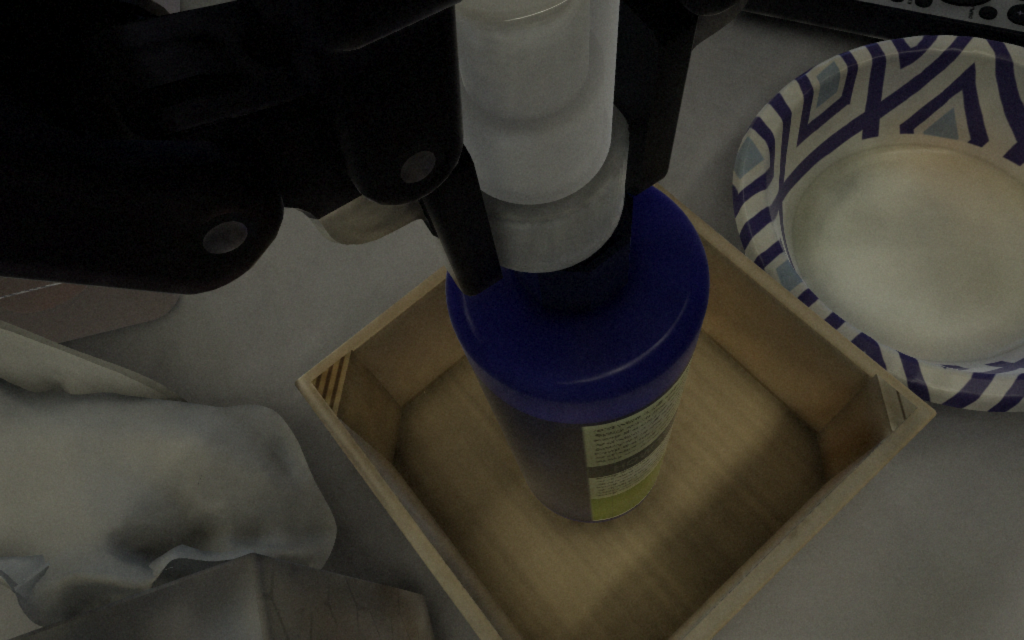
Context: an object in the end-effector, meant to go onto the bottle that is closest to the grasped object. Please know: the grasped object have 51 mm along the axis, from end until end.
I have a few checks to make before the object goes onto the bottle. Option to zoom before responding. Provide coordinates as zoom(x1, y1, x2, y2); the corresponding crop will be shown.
zoom(400, 10, 820, 430)
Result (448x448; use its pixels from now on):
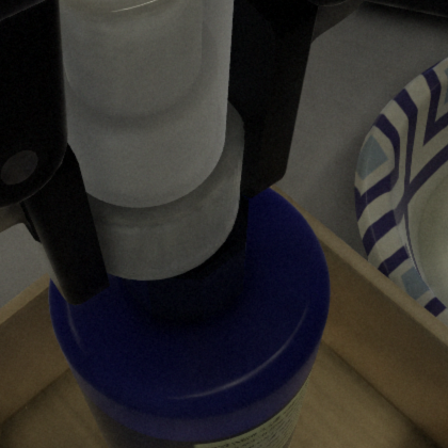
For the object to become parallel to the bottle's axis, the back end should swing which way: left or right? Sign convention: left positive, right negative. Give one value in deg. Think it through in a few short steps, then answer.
Bottom at (148, 198)
30 mm back along its center line: (134, 69)
If it were straight, that would be at (126, 52)
The difference has a component of 6.0 px right
At about 8.53 px/mm, that's 6.0 / 8.53 = 0.7 mm
Its back end leans asin(0.7 / 30) = 1° that way, so its bottom points left
Answer: 1
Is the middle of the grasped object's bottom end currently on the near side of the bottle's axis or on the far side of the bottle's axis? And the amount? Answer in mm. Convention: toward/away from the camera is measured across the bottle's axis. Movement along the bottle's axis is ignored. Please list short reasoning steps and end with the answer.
Bottom at (148, 198), bottle at (180, 220)
Gap along the axis ≈ 3.5 mm
Pushed straight on, it lands at (150, 210)
Its miss has a component of 14.1 px to the far side
Scale that way ≈ 5.36 px/mm
Offset = 14.1 / 5.36 = 2.6 mm
Answer: 2.6 mm to the far side
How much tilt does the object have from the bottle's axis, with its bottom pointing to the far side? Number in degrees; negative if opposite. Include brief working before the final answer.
Bottom at (148, 198)
30 mm back along its center line: (134, 69)
If it were straight, that would be at (126, 52)
The difference has a component of 17.9 px to the near side
At about 6.41 px/mm, that's 17.9 / 6.41 = 2.8 mm
Its back end leans asin(2.8 / 30) = 5° that way, so its bottom points to the far side
Answer: 5
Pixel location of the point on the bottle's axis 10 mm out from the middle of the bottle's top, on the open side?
(176, 182)
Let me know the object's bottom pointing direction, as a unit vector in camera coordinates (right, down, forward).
[0.09, 0.33, 0.94]
